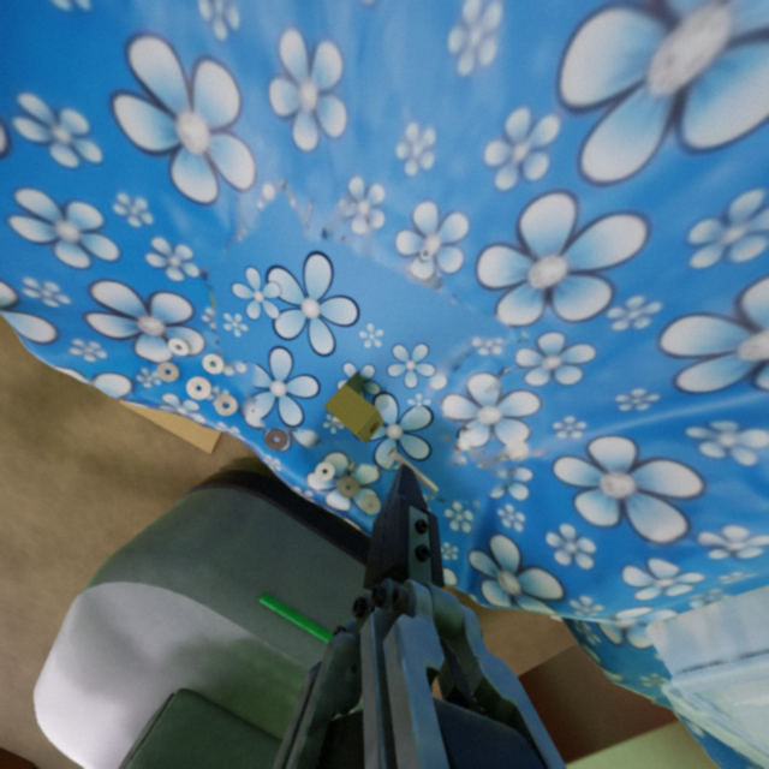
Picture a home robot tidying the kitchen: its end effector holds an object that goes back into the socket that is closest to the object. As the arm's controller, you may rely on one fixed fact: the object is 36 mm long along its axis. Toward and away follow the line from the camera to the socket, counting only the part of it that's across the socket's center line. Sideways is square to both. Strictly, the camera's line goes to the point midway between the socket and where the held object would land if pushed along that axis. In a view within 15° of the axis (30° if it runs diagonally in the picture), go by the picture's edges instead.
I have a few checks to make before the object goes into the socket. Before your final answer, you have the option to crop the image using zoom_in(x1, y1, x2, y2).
zoom_in(320, 400, 450, 530)
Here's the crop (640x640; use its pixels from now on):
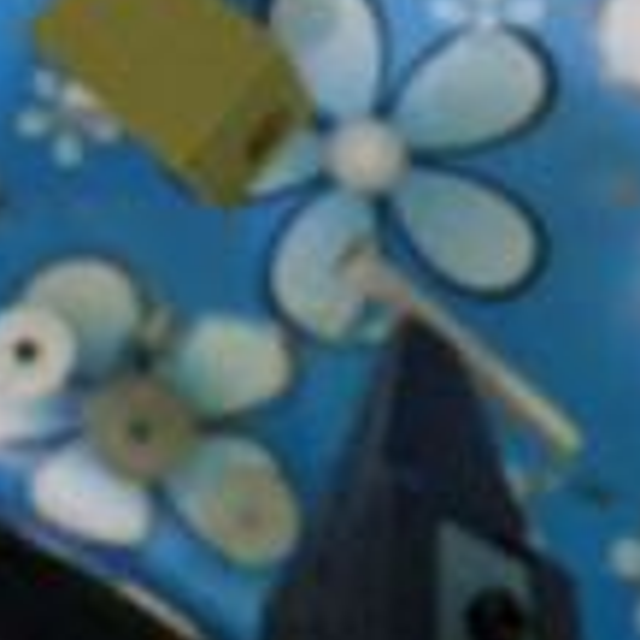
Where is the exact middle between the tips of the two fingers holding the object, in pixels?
(422, 311)
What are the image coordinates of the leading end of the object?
(345, 250)
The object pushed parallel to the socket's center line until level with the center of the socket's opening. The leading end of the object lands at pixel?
(261, 177)
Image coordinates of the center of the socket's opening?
(268, 134)
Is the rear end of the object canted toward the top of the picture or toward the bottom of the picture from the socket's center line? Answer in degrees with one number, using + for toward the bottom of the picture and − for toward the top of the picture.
1
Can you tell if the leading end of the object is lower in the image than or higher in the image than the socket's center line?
Lower
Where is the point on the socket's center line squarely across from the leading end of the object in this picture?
(356, 208)
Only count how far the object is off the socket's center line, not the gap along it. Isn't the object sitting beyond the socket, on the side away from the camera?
Yes
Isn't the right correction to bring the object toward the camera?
Yes
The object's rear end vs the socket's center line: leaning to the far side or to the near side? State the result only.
Far side
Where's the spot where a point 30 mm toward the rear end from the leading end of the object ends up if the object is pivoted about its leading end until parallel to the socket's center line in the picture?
(541, 419)
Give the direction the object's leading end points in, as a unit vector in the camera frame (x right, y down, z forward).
[-0.77, -0.62, 0.16]
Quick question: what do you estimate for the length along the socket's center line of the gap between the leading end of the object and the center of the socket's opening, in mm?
14.6 mm
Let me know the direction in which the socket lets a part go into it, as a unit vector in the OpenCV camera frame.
[-0.74, -0.52, 0.42]
